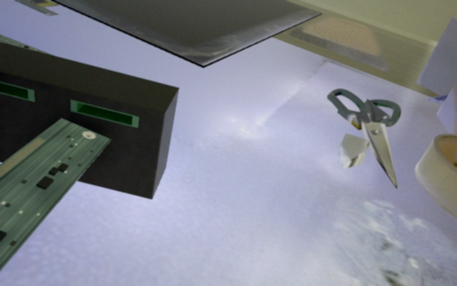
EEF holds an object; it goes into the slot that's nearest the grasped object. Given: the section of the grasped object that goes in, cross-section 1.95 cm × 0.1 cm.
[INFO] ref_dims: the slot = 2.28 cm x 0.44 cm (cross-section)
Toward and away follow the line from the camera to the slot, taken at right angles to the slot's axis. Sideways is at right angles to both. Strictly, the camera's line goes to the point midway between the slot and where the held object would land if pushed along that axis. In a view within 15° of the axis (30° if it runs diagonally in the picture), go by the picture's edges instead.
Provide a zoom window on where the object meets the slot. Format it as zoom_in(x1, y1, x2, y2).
zoom_in(0, 20, 230, 250)
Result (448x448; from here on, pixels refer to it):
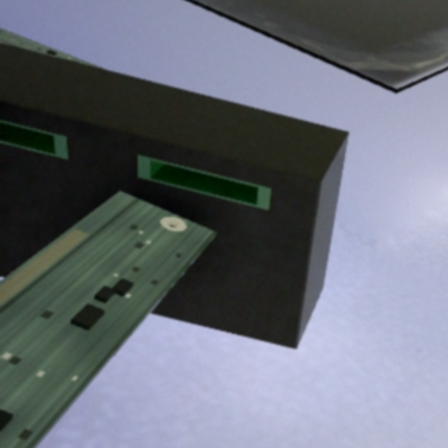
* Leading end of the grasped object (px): x=168, y=213
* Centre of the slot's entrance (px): x=203, y=182
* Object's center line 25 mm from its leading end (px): x=103, y=274
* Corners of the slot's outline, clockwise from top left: x=150, y=160, x=258, y=187, x=256, y=205, x=150, y=178
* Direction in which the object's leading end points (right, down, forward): [0.06, -0.42, 0.90]
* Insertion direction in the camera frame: [0.11, -0.53, 0.84]
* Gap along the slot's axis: 13.2 mm
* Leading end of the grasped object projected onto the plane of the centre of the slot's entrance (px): x=196, y=182
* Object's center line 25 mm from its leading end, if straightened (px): x=101, y=290
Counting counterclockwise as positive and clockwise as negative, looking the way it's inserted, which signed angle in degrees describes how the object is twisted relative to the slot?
-11°
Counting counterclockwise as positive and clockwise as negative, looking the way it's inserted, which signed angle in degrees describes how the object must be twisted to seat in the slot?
11°
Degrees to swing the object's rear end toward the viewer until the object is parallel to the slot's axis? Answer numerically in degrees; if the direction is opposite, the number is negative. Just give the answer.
-7
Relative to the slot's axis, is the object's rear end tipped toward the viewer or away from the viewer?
Toward
